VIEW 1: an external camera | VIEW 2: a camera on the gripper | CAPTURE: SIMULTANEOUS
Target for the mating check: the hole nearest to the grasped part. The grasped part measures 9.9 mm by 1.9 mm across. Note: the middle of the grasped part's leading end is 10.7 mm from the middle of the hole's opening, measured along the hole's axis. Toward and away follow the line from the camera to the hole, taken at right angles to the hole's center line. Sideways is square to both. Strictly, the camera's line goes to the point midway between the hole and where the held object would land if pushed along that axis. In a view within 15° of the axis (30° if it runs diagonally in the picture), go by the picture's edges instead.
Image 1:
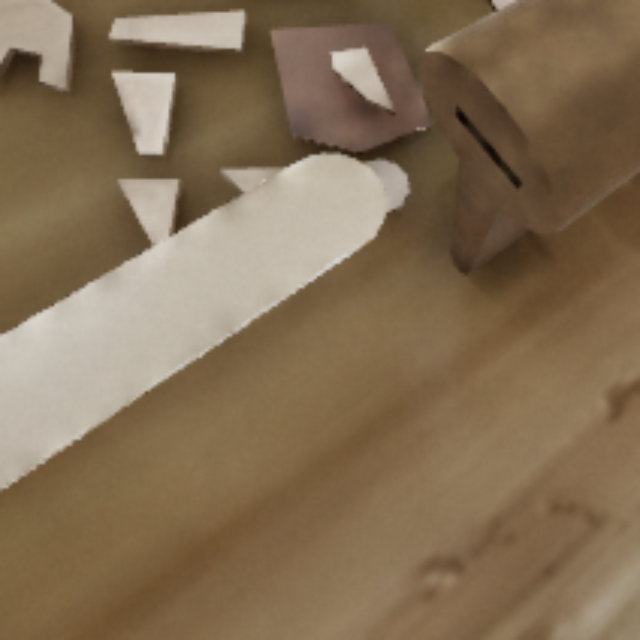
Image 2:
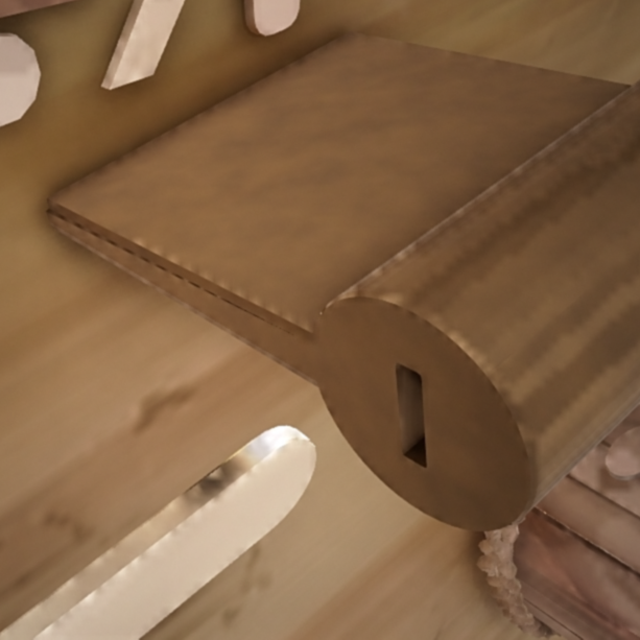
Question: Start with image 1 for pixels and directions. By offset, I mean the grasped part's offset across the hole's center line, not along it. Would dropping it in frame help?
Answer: Yes
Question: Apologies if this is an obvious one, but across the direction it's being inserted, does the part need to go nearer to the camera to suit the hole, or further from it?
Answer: nearer
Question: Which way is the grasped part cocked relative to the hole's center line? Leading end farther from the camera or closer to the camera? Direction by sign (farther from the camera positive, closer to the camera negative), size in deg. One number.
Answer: -1
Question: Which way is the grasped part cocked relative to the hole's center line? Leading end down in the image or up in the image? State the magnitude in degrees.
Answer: Up, 1°
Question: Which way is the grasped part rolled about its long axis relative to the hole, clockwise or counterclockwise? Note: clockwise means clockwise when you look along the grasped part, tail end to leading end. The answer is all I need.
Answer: Clockwise
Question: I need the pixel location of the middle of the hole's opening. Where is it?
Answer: (488, 148)
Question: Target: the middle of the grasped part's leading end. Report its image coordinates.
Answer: (375, 176)
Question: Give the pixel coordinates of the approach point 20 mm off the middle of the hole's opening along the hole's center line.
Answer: (315, 259)
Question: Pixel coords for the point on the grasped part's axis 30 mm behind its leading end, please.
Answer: (52, 379)
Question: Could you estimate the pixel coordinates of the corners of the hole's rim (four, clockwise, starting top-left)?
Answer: (456, 104), (522, 182), (518, 190), (455, 115)
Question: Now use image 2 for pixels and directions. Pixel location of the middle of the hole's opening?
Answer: (411, 416)
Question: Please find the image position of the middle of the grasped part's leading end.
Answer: (308, 449)
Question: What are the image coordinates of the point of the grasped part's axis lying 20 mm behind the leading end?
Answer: (101, 613)
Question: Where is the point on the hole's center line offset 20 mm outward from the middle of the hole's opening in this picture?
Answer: (235, 563)
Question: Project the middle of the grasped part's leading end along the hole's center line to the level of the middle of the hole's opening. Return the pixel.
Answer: (400, 376)
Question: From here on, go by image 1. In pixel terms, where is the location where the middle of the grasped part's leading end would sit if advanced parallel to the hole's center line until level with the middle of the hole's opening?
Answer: (463, 123)
